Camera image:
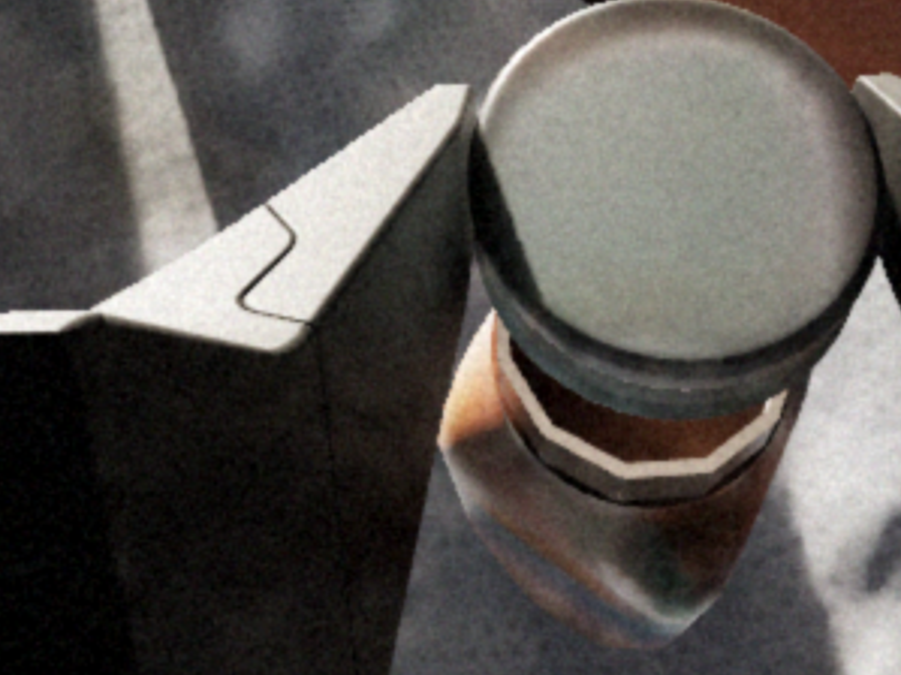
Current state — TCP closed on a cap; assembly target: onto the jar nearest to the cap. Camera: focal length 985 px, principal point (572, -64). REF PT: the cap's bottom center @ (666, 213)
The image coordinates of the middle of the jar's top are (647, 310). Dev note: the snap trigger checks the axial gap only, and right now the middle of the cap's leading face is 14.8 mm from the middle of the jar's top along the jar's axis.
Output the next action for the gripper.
Tilt the cap's tail end 3.1° farther from the camera, pivoting on its bottom. Shift the cap 5 mm closer to the camera. Then guide it straight on.
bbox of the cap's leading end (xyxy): [472, 53, 862, 420]
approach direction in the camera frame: [-0.03, 0.69, 0.73]
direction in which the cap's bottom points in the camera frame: [-0.01, 0.65, 0.76]
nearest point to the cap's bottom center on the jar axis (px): (658, 252)
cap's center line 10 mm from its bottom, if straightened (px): (675, 166)
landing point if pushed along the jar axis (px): (654, 273)
